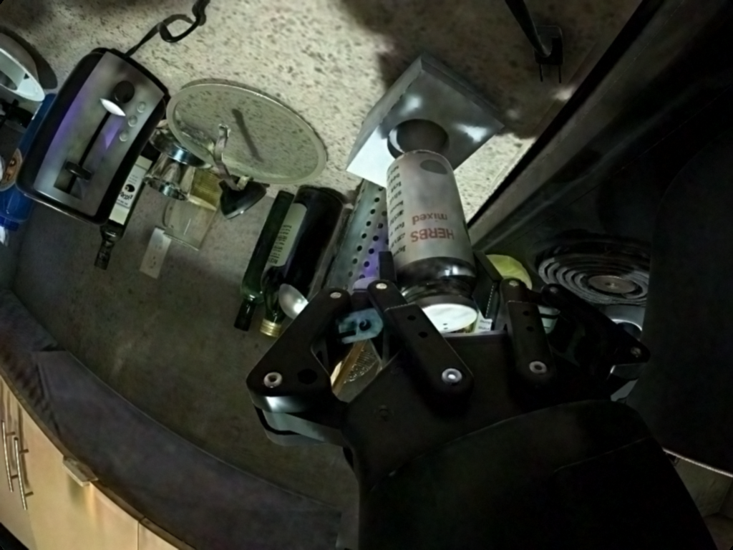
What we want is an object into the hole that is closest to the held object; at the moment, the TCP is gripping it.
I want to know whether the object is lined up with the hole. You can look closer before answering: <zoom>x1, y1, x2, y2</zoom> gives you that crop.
<zoom>240, 30, 570, 360</zoom>
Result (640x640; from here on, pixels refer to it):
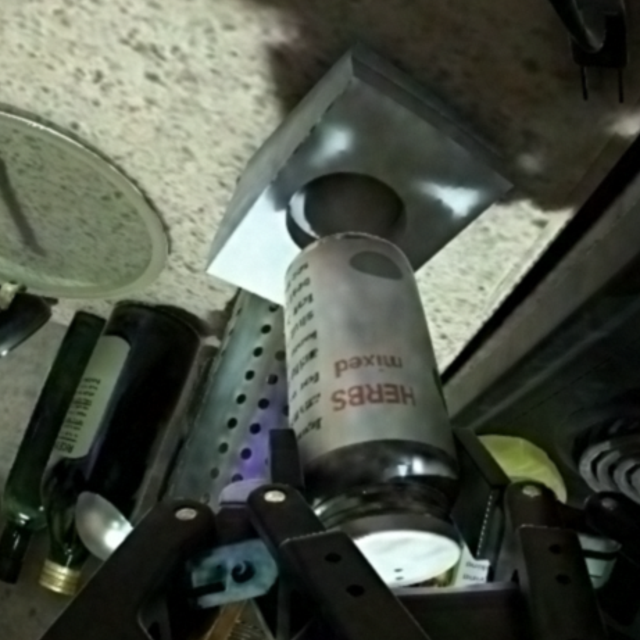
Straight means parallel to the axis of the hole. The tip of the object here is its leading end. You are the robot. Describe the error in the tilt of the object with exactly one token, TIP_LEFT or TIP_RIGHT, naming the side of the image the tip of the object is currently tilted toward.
TIP_LEFT
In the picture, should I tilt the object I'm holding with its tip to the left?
No
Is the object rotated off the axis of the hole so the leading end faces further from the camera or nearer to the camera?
further
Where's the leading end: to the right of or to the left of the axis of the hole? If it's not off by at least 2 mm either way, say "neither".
neither
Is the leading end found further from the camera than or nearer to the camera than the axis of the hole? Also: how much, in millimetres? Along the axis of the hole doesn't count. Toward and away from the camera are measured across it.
nearer, 0.1 mm
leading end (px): x=347, y=278
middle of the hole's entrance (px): x=346, y=221
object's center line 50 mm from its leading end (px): x=364, y=390
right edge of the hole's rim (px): x=407, y=221
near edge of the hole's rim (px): x=344, y=171
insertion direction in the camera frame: [0.09, -0.88, 0.46]
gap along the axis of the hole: 32.7 mm
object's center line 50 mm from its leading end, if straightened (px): x=349, y=393
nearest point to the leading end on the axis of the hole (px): x=348, y=278
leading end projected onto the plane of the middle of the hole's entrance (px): x=346, y=221
